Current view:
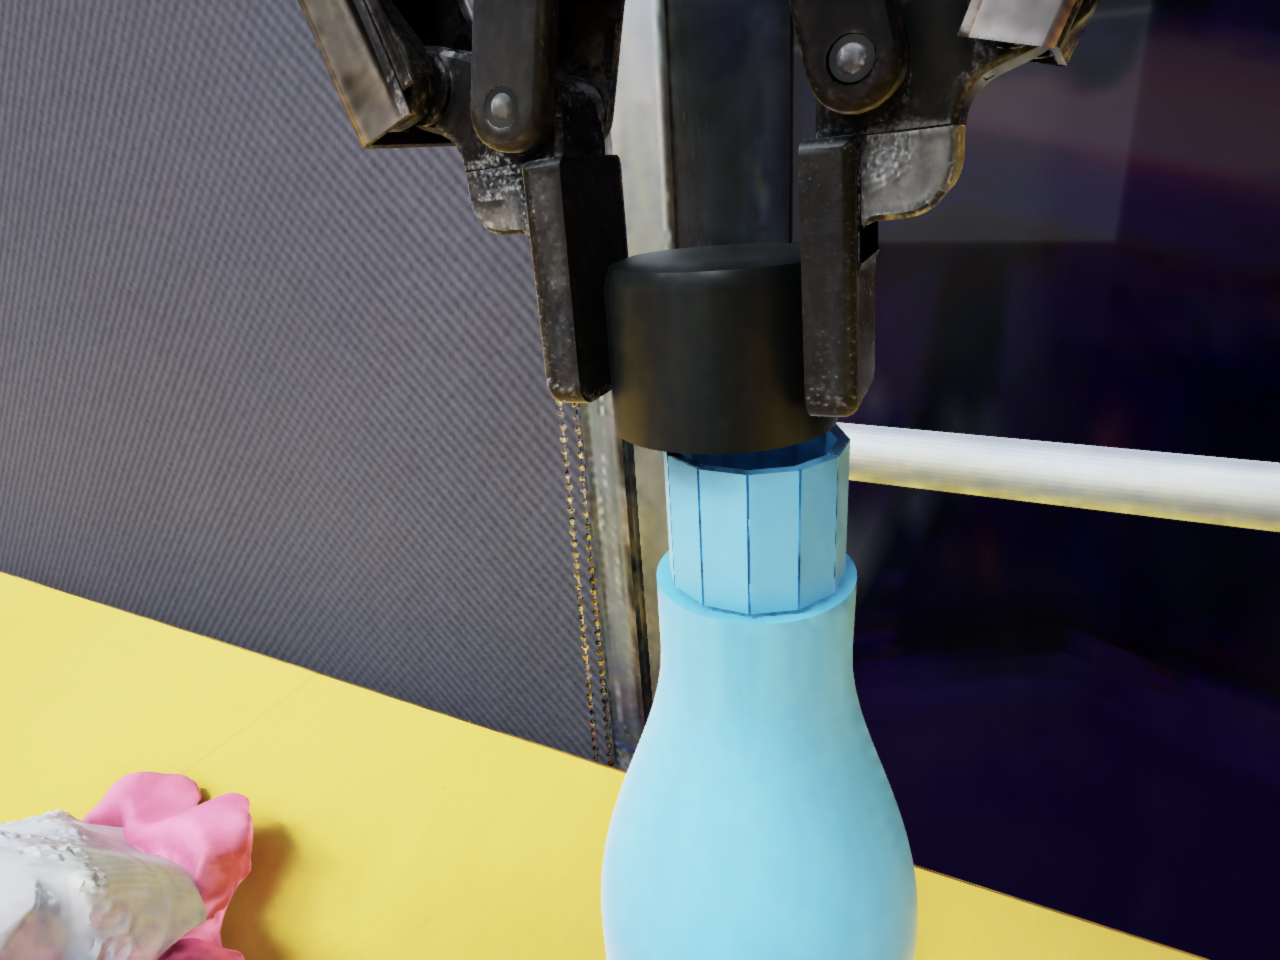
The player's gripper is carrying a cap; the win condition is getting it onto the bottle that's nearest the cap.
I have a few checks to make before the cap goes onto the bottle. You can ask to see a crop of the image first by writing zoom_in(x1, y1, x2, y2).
zoom_in(560, 90, 990, 520)
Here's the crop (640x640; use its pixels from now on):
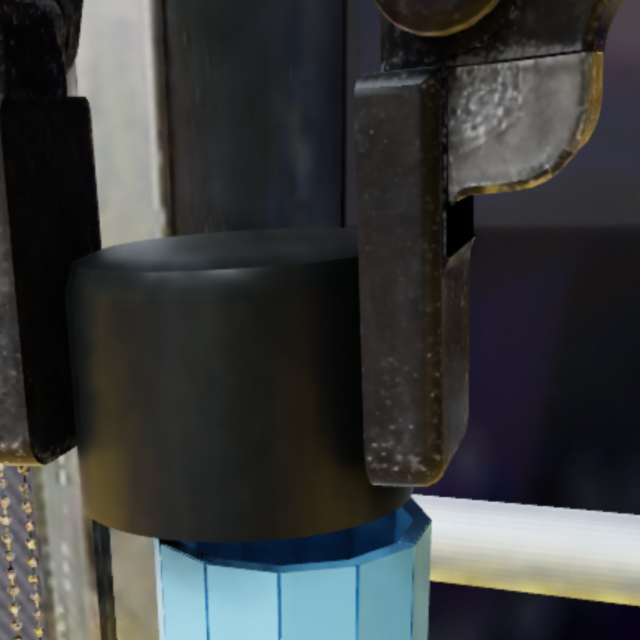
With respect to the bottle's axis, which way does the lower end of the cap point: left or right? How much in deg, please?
right, 1°
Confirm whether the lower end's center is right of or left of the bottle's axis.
left
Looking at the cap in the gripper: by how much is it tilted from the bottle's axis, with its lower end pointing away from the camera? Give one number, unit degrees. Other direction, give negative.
-3
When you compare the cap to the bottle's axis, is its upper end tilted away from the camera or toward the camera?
away
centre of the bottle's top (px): (289, 518)
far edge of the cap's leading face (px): (246, 453)
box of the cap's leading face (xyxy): [82, 452, 413, 542]
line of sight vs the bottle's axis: 70°
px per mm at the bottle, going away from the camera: 3.0
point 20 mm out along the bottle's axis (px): (287, 347)
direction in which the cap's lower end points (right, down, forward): [0.07, 0.94, 0.33]
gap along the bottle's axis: 3.6 mm
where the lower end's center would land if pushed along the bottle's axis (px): (245, 522)
